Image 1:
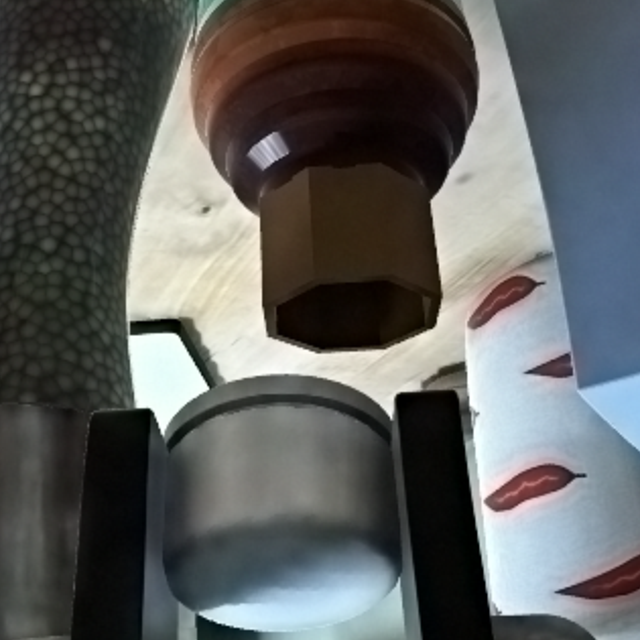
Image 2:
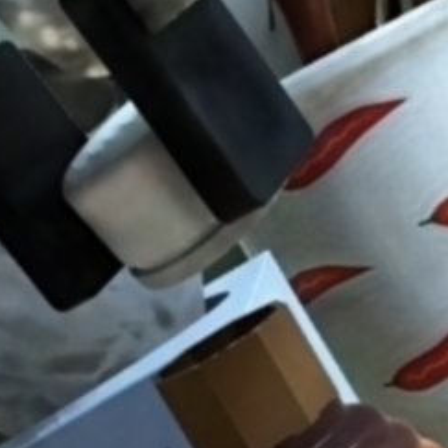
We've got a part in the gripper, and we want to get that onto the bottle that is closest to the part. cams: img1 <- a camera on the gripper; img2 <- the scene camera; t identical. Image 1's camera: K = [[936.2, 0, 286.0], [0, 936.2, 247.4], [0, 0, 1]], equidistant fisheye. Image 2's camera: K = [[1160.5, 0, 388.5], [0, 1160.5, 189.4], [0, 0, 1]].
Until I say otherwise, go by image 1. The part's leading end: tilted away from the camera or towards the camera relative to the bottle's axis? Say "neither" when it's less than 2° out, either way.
Away
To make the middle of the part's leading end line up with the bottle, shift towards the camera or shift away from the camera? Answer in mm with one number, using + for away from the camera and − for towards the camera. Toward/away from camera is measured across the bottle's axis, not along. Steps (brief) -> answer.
Image 1: leading end at (279, 450), bottle at (352, 317)
Image 2: leading end at (218, 216), bottle at (217, 341)
Let g be the gap along the axis, d the offset away from image 1's camera, and s the offset to the right in image 1
s ≈ -10.3 mm
In image 1 it looks 16.2 mm out along the axis: 0.91 g + 0.42 d + 0.02 s = 16.2
In image 2 it looks 9.6 mm across the axis (right is positive): 0.66 d - 0.75 s = 9.6
Solving: g = 16.7 mm, d = 2.8 mm
Final answer: -2.8
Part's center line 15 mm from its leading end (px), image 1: (282, 551)
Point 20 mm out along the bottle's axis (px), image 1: (363, 464)
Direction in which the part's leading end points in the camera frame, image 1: [-0.03, -0.65, 0.76]
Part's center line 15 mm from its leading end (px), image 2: (149, 145)
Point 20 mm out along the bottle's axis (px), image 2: (150, 229)
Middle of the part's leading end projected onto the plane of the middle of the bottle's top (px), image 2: (274, 311)
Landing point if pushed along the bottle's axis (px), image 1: (275, 330)
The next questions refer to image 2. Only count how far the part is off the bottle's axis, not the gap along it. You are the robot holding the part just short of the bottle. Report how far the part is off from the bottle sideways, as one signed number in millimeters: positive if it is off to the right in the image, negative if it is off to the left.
+9.7 mm
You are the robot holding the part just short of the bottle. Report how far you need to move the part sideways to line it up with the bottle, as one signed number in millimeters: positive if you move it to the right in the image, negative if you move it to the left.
-9.7 mm
